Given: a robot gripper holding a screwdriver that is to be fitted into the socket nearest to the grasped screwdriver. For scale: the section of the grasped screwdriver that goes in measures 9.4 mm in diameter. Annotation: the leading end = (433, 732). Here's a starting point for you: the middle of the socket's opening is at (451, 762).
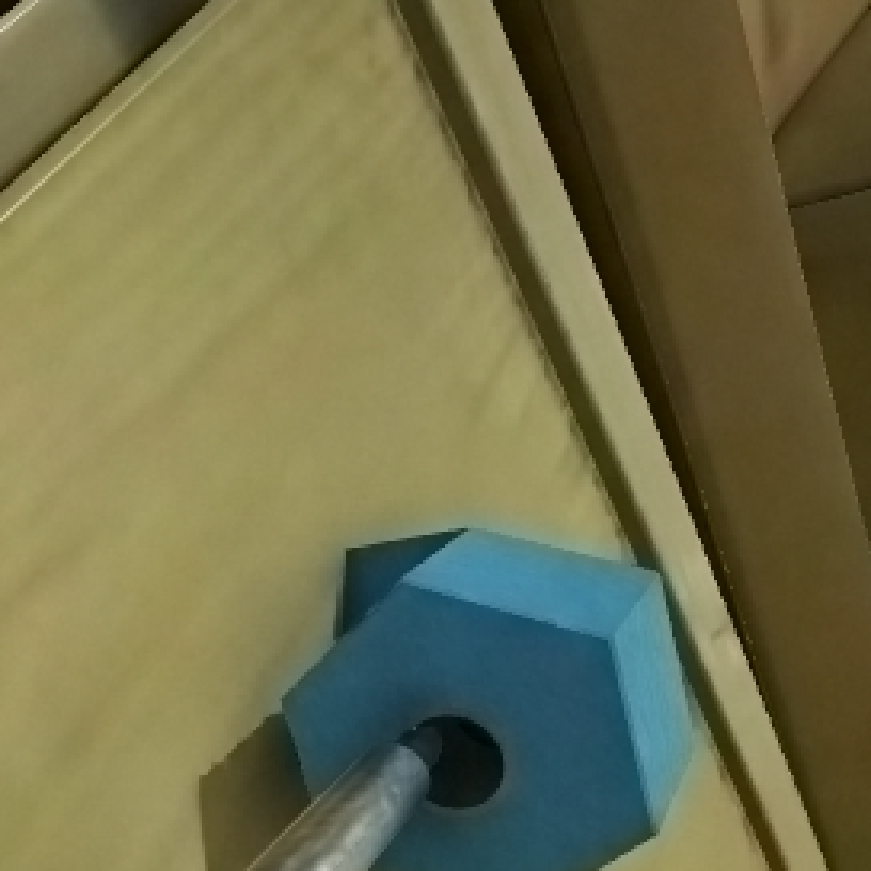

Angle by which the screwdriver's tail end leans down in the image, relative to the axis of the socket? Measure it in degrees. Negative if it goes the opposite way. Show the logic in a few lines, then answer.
Leading end at (433, 732)
30 mm back along its center line: (347, 826)
If it were straight, that would be at (346, 826)
The difference has a component of 0.7 px up in the image
At about 7.45 px/mm, that's 0.7 / 7.45 = 0.1 mm
Its tail end leans asin(0.1 / 30) = 0° that way
Final answer: 0
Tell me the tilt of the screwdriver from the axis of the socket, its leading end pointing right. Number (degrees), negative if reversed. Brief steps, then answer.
Leading end at (433, 732)
30 mm back along its center line: (347, 826)
If it were straight, that would be at (346, 826)
The difference has a component of 1.4 px right
At about 8.64 px/mm, that's 1.4 / 8.64 = 0.2 mm
Its tail end leans asin(0.2 / 30) = 0° that way
Final answer: 0
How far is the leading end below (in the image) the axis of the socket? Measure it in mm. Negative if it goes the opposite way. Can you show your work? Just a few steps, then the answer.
Leading end at (433, 732), socket at (451, 762)
Gap along the axis ≈ 0.4 mm
Pushed straight in, it lands at (434, 731)
Its miss has a component of 26.2 px up in the image
Scale that way ≈ 6.66 px/mm
Offset = 26.2 / 6.66 = 3.9 mm
Final answer: -3.9
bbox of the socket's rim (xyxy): [401, 715, 504, 808]
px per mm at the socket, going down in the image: 6.6
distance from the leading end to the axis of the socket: 4.9 mm
